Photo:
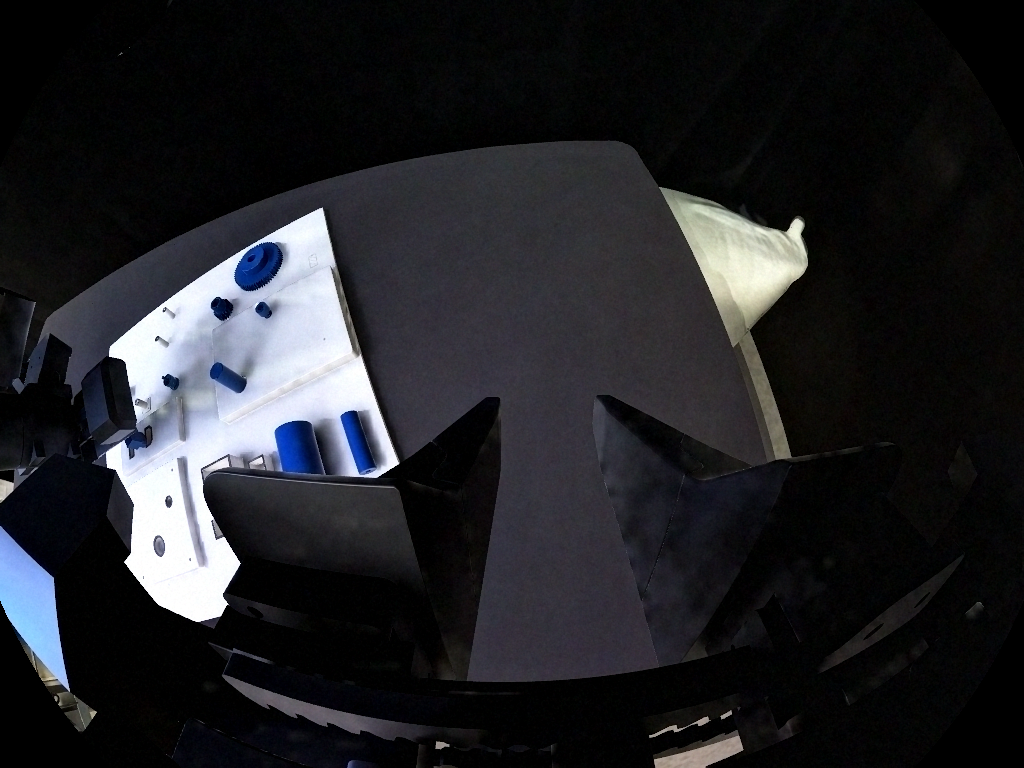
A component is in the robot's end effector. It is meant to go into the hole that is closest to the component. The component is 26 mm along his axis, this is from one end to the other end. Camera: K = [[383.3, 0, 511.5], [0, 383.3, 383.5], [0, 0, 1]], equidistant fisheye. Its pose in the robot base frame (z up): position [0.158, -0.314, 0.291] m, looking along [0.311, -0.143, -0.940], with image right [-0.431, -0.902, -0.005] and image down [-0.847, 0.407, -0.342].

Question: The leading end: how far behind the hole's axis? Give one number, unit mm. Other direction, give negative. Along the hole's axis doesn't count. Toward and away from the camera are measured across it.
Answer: 2
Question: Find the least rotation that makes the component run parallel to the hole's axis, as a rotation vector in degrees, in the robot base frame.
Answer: [-1, 7, 0]
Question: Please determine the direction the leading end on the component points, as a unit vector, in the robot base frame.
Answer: [0.13, 0.01, -0.99]
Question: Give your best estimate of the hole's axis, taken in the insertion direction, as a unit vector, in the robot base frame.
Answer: [0.00, 0.00, -1.00]
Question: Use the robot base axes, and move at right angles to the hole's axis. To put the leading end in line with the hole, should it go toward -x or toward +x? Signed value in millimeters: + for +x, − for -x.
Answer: 4
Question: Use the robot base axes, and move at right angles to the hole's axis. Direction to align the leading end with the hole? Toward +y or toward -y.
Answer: -y
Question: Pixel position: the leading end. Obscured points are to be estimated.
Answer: (143, 439)
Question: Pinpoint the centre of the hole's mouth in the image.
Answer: (148, 435)
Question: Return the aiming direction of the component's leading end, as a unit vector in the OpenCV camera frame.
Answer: [-0.06, 0.24, 0.97]
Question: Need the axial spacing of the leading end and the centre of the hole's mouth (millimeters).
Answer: 5
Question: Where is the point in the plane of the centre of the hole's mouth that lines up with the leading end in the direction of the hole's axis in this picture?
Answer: (146, 440)
